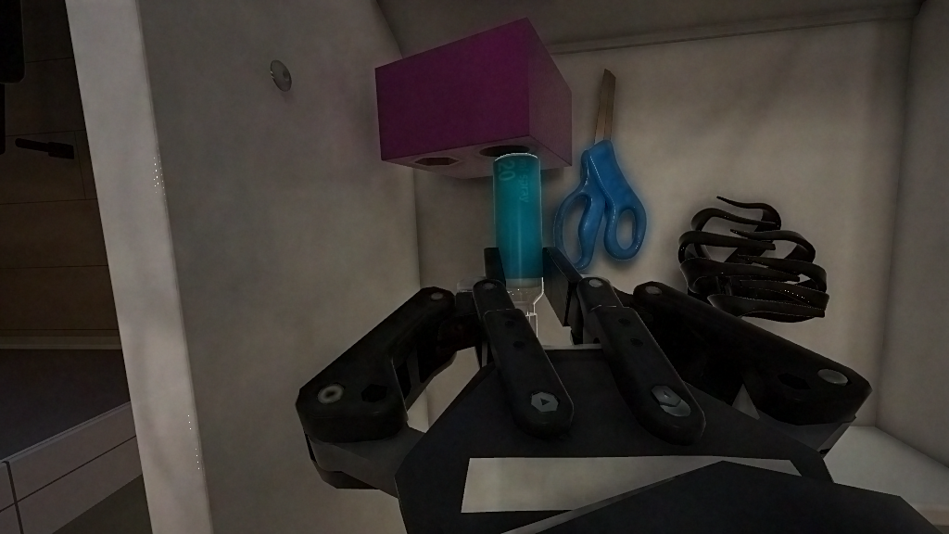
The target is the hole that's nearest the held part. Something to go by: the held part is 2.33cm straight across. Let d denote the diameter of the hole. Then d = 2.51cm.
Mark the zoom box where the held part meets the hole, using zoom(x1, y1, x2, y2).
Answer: zoom(400, 90, 650, 340)
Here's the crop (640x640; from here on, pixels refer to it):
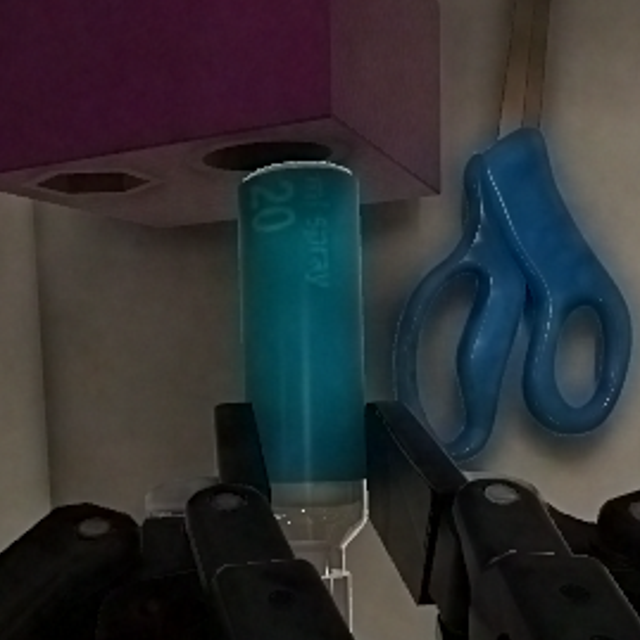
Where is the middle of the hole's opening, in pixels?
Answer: [266, 157]
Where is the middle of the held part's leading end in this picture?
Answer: [296, 177]
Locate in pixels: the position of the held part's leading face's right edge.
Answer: [354, 173]
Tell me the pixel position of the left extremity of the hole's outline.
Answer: [201, 161]
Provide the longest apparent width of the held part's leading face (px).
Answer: 114
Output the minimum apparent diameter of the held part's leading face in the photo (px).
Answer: 36
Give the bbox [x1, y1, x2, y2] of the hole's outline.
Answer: [202, 141, 332, 171]
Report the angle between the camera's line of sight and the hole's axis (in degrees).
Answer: 77.8
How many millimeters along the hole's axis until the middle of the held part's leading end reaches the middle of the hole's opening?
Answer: 3.8 mm
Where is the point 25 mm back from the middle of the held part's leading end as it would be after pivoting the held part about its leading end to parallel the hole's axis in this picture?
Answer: [300, 306]
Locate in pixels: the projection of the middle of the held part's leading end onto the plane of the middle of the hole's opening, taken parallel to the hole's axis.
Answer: [296, 156]
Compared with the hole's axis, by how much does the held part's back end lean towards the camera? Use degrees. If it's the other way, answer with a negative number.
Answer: 7.0
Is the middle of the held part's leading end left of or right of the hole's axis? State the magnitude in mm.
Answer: 5.7 mm right
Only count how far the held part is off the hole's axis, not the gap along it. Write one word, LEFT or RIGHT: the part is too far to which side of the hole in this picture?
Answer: RIGHT
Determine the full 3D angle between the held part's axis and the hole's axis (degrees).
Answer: 7.0
